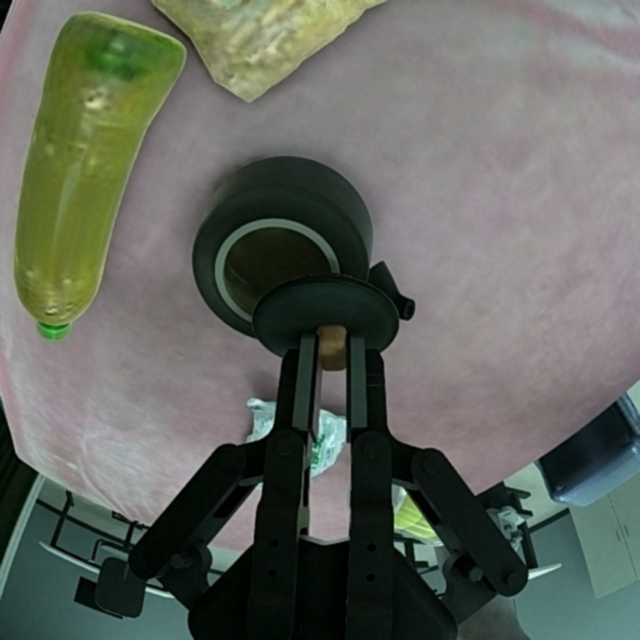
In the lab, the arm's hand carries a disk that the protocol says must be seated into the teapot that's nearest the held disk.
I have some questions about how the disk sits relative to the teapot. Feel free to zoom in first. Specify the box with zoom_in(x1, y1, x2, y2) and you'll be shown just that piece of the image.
zoom_in(200, 150, 550, 500)
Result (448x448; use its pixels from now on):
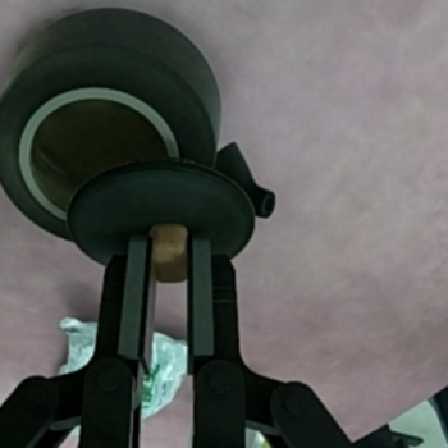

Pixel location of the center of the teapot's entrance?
(97, 165)

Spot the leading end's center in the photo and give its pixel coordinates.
(161, 200)

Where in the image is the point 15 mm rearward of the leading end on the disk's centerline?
(160, 237)

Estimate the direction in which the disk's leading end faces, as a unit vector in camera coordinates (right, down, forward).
[0.02, -0.80, 0.61]

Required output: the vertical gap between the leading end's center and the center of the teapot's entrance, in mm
12.7

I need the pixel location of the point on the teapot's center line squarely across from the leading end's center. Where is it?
(92, 184)

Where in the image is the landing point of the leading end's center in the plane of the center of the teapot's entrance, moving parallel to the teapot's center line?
(161, 180)

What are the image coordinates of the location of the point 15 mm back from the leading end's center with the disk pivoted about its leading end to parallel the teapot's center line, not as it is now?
(160, 227)

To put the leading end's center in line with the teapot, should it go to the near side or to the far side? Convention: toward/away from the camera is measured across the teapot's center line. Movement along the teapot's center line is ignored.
near side

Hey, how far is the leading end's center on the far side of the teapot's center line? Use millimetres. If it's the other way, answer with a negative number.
2.8

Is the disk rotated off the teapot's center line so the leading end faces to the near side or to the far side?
near side

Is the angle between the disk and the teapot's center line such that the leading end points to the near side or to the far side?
near side

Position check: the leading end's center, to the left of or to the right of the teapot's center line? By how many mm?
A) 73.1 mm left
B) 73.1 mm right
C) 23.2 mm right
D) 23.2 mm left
C
